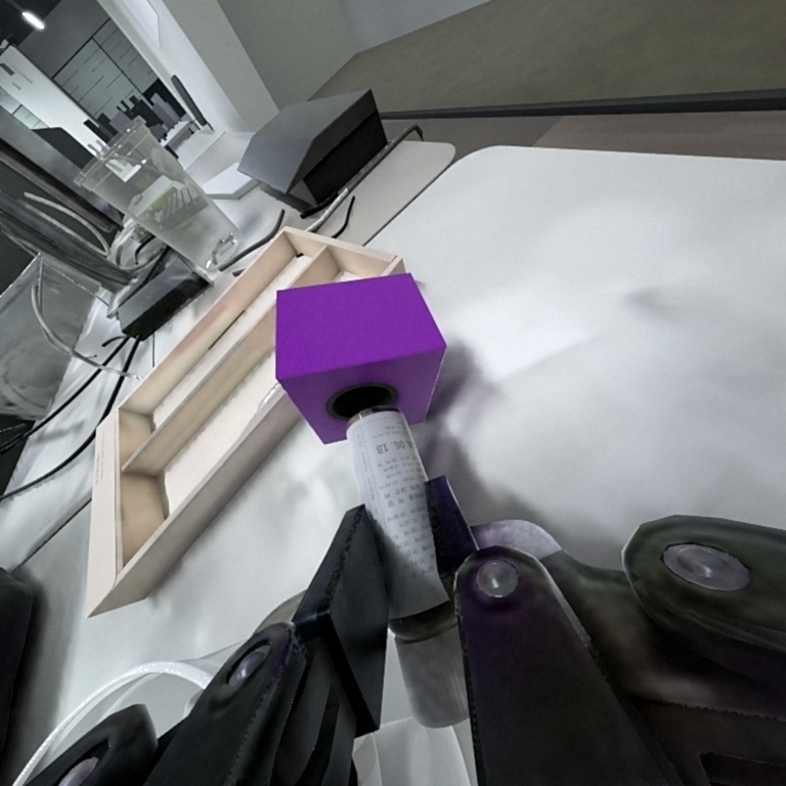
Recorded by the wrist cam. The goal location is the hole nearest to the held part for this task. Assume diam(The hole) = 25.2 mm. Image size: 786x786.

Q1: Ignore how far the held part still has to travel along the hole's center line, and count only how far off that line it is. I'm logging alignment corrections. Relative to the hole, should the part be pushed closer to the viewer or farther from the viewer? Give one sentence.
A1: It should be pushed closer to the viewer.

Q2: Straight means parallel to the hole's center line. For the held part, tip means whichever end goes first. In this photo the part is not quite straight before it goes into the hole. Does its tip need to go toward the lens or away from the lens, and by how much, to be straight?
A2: Toward the lens, 2°

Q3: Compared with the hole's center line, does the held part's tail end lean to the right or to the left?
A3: Right

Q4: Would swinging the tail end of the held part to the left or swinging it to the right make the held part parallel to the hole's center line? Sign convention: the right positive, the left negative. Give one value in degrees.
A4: -3

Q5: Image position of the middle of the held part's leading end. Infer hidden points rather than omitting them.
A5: (374, 419)

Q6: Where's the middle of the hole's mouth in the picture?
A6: (363, 403)

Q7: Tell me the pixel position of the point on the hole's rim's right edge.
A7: (392, 397)

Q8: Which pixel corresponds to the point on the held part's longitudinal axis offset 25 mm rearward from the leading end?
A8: (391, 480)

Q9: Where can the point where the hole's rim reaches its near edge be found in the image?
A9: (359, 387)

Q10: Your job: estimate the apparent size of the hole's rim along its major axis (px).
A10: 61

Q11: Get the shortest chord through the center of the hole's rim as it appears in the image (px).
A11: 30

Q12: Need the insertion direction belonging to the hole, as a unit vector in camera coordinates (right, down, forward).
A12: [-0.24, -0.83, 0.50]

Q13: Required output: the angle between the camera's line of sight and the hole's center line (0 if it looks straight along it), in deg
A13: 61

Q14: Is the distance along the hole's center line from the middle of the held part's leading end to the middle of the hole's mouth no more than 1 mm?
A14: No

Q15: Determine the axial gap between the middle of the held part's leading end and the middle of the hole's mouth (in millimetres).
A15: 8

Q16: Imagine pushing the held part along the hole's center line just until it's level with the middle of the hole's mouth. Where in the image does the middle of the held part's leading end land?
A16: (370, 403)

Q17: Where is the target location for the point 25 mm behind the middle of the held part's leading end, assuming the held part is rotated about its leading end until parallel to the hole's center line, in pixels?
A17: (388, 482)
